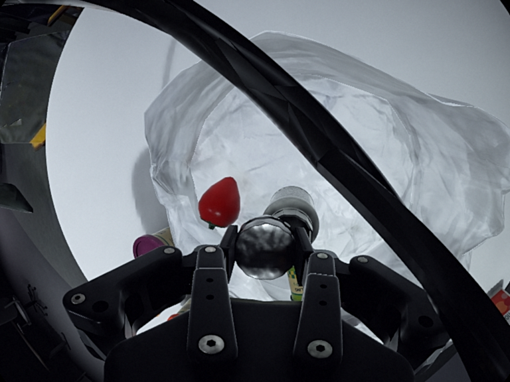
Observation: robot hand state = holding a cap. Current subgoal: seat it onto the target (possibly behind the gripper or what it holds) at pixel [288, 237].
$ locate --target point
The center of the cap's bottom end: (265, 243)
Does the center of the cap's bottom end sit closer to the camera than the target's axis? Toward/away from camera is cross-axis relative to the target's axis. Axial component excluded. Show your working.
Leading end at (265, 243), target at (288, 237)
Gap along the axis ≈ 9.6 mm
Pushed straight on, it lands at (267, 238)
Its miss has a component of 5.6 px farther from the camera
Scale that way ≈ 1.32 px/mm
Offset = 5.6 / 1.32 = 4.2 mm
Answer: no
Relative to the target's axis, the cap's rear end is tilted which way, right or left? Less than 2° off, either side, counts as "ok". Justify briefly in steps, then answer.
Leading end at (265, 243)
10 mm back along its center line: (265, 250)
If it were straight, that would be at (263, 250)
The difference has a component of 1.9 px right
At about 1.62 px/mm, that's 1.9 / 1.62 = 1.2 mm
Its rear end leans asin(1.2 / 10) = 7° that way, so its leading end points left
Answer: right
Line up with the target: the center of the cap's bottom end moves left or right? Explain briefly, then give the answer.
Leading end at (265, 243), target at (288, 237)
Gap along the axis ≈ 9.6 mm
Pushed straight on, it lands at (267, 238)
Its miss has a component of 20.5 px left
Scale that way ≈ 1.44 px/mm
Offset = 20.5 / 1.44 = 14.2 mm
Answer: right
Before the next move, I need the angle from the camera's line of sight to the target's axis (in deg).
23
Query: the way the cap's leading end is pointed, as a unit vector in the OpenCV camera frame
[0.07, -0.16, 0.99]
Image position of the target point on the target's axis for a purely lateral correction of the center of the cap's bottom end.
(288, 242)
